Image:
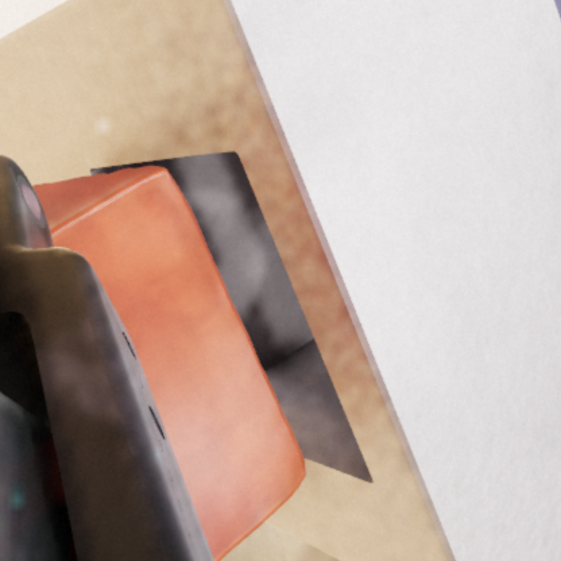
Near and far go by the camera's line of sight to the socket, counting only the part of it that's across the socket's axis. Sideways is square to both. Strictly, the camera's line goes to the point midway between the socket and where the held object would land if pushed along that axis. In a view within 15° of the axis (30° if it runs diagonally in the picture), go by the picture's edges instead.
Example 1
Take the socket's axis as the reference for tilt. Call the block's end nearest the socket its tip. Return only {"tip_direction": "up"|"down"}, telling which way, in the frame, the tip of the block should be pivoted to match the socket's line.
{"tip_direction": "down"}
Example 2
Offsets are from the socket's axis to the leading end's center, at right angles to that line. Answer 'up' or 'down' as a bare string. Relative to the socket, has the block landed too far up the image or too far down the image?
up
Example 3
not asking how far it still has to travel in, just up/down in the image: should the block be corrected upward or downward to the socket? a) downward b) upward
a
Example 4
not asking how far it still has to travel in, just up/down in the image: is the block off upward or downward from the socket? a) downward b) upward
b
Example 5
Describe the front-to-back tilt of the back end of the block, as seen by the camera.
Leaning toward the camera
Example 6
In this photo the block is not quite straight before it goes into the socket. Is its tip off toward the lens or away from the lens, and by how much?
Away from the lens, 4.0°
